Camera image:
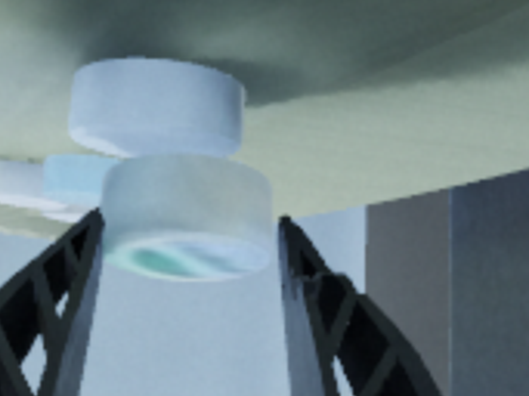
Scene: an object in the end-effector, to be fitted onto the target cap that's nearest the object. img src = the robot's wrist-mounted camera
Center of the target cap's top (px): (154, 146)
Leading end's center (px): (187, 187)
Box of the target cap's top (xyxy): [68, 126, 240, 163]
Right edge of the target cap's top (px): (241, 152)
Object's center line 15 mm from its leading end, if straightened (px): (183, 264)
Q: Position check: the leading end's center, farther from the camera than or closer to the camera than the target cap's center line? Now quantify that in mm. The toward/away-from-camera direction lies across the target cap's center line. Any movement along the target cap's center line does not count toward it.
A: Unclear from this view: somewhere between 6.0 mm closer and 7.0 mm farther. I'd look again from closer, or from another side.
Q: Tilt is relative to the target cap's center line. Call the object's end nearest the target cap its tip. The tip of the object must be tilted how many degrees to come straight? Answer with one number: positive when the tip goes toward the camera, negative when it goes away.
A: +14°
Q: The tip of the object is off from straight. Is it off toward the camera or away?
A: away
